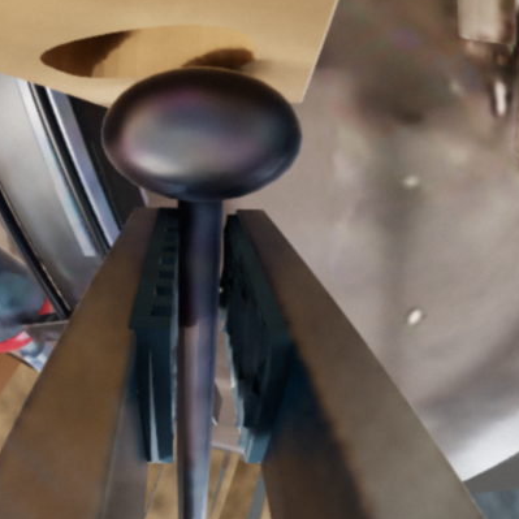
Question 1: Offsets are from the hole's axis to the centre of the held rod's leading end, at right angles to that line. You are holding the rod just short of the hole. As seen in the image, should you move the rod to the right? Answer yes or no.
No
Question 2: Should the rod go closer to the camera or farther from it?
Closer
